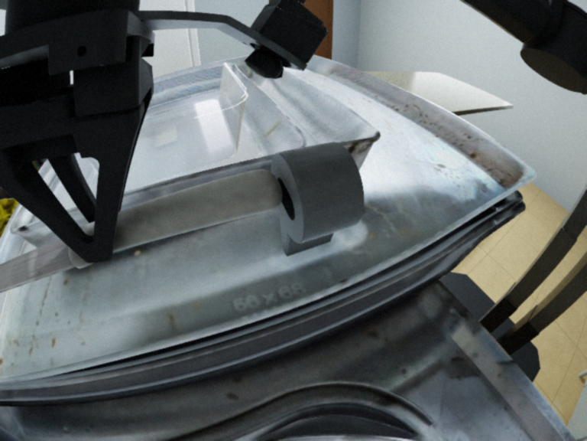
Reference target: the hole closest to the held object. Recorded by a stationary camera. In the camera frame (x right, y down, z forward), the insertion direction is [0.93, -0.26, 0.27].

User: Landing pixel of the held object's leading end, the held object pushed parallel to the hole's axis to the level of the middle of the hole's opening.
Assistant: (282, 185)
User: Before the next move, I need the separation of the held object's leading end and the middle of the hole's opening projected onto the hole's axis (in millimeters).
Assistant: 2.0
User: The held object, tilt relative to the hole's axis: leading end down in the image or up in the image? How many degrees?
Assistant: 1° up
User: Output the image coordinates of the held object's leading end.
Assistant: (278, 186)
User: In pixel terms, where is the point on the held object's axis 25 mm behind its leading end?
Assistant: (232, 198)
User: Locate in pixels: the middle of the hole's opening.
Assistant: (285, 198)
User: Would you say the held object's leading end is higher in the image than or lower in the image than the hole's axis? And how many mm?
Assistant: 7.3 mm higher
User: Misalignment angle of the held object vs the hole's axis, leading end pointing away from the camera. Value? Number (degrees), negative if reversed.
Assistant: 0
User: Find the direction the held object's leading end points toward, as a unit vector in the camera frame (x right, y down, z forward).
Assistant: [0.92, -0.28, 0.26]
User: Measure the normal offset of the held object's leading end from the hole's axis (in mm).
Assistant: 7.3
